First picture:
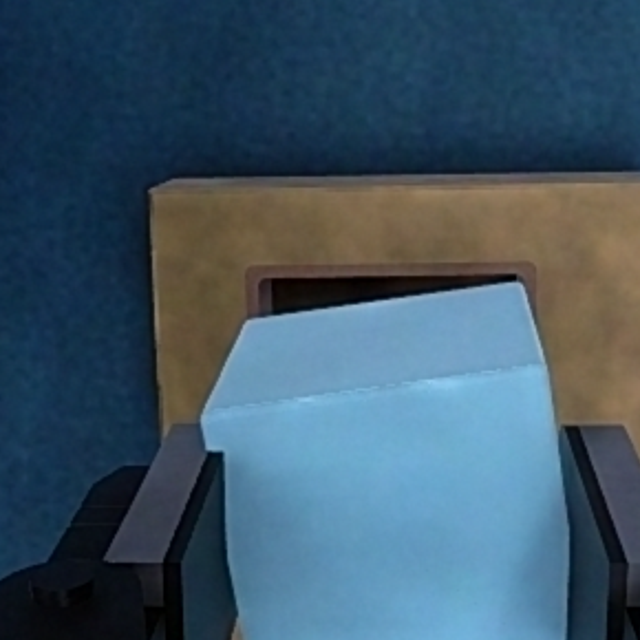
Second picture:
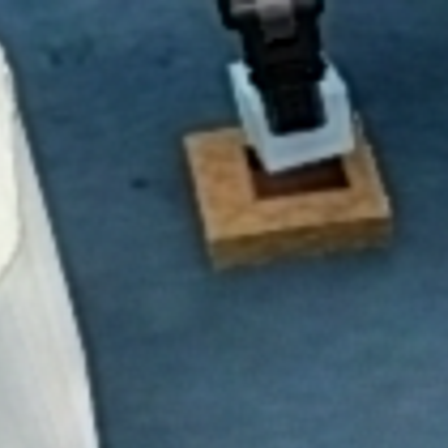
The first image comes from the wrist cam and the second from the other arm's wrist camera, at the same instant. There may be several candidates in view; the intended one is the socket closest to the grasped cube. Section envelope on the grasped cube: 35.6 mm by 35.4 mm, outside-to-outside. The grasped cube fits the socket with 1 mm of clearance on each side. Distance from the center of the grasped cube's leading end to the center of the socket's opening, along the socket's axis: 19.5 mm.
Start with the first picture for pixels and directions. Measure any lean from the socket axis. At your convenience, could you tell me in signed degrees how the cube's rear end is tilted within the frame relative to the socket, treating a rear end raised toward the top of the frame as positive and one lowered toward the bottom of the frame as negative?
-5°

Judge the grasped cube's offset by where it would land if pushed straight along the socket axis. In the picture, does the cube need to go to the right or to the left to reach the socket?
It needs to go to the left.

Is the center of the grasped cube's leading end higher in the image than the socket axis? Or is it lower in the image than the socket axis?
higher

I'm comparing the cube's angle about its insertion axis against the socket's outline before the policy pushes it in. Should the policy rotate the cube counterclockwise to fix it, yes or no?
No.

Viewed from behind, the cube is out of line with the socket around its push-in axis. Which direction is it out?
Counterclockwise
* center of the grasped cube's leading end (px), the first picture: [403, 429]
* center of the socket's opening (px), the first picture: [393, 404]
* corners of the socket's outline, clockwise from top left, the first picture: [258, 278], [523, 273], [525, 527], [267, 531]
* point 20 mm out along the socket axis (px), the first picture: [390, 442]
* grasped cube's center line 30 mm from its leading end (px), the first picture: [399, 524]
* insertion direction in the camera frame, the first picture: [-0.02, -0.16, 0.99]
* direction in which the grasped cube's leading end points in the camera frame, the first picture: [-0.02, -0.24, 0.97]
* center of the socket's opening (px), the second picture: [295, 166]
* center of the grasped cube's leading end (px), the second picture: [298, 137]
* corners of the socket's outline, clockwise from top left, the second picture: [243, 146], [333, 134], [350, 187], [257, 200]
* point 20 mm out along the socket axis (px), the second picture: [293, 134]
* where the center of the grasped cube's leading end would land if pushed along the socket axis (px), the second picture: [300, 168]
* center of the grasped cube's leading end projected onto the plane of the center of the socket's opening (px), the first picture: [405, 394]

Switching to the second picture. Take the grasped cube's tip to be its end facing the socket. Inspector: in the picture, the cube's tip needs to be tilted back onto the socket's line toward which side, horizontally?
Left

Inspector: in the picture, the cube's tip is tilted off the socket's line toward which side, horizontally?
Right
